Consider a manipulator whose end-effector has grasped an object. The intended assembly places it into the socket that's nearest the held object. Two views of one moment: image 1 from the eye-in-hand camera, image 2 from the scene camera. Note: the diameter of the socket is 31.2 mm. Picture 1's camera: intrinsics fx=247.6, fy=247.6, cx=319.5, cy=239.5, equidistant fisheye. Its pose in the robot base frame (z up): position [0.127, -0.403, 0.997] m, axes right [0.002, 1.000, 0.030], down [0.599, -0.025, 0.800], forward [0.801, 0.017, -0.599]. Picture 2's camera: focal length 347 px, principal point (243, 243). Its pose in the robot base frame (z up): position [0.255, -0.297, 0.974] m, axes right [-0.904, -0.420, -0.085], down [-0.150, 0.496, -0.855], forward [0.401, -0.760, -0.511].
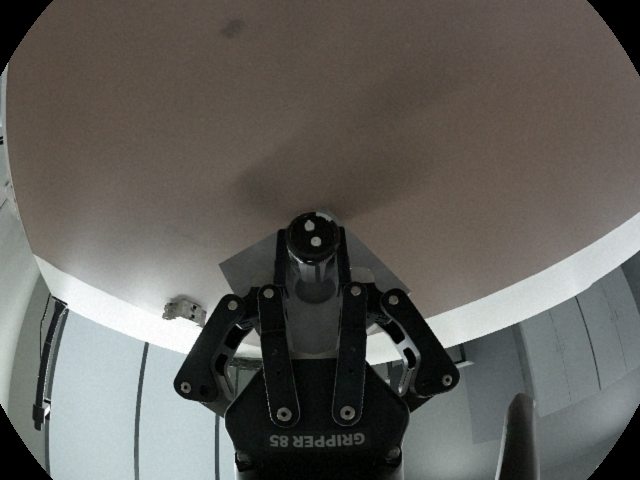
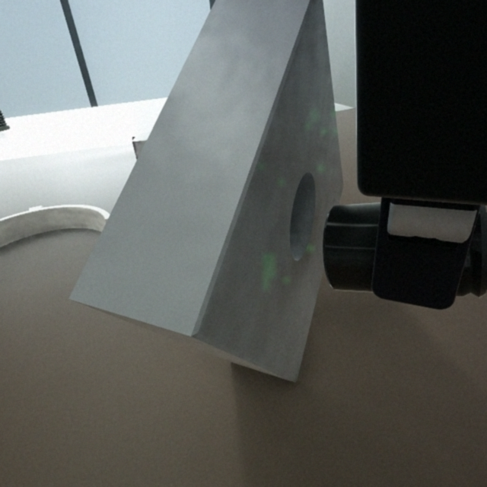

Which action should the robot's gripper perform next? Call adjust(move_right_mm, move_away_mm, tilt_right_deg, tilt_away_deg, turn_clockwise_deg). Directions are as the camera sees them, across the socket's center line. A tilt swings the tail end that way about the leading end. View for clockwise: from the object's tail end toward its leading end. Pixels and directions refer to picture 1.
adjust(0.1, -11.0, 0, 11, 0)
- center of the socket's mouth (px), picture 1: (314, 284)
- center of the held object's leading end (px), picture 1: (313, 262)
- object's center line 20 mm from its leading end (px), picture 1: (313, 251)
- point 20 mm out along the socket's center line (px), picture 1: (314, 270)
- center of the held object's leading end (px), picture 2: (334, 247)
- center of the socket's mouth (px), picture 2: (303, 217)
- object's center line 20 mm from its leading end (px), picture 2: (395, 247)
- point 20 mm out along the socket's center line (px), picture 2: (362, 224)
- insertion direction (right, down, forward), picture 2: [-0.90, -0.15, 0.40]
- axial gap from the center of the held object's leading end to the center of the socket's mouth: 11.2 mm
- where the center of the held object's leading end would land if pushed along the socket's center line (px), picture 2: (304, 243)
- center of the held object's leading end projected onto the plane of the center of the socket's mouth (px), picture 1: (314, 270)
